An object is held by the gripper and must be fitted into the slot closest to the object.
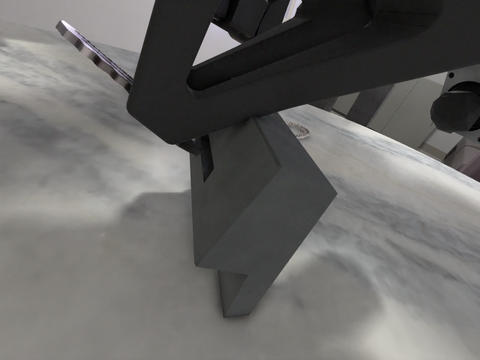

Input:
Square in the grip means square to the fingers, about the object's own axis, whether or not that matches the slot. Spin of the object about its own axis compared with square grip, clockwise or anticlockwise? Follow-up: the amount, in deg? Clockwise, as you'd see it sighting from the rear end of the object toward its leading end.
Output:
2° clockwise

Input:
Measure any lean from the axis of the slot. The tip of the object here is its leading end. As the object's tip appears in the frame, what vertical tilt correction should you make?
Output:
Tip tilted up

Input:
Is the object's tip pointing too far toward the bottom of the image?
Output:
Yes

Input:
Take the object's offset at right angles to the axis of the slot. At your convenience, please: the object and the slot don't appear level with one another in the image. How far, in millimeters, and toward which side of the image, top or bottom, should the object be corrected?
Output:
Toward the bottom, 1.4 mm

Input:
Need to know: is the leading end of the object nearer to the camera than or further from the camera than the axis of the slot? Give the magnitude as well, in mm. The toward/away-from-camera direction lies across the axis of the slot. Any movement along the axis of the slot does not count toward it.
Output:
2.8 mm further

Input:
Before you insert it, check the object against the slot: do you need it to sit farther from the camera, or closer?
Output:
Closer

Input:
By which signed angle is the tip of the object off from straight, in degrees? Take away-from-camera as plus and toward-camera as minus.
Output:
+7°
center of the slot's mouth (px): [205, 150]
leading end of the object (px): [200, 144]
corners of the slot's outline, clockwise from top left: [206, 124], [214, 168], [203, 183], [198, 138]
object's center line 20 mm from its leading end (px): [151, 102]
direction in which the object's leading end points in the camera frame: [0.62, 0.53, 0.58]
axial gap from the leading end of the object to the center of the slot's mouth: 1.8 mm
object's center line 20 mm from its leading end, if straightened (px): [141, 118]
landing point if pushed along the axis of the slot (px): [204, 146]
